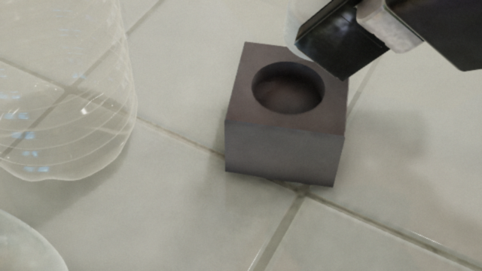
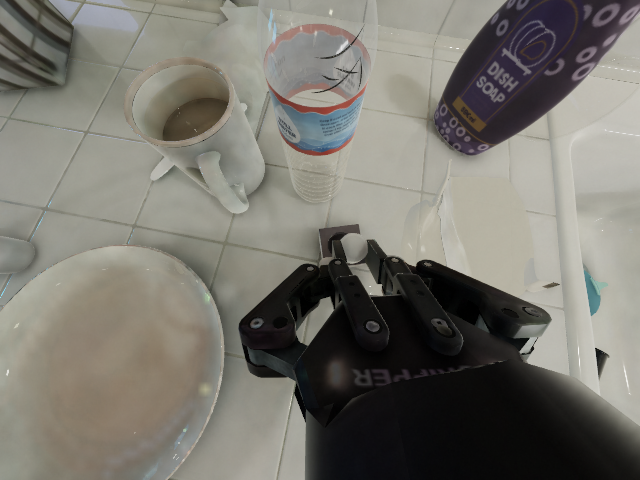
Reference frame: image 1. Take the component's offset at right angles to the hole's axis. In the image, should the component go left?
Yes
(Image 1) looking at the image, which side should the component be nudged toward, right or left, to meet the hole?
left
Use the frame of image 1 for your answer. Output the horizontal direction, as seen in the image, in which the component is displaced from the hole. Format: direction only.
right
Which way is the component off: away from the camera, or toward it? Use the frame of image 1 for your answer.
away
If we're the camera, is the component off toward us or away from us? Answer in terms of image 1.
away from us
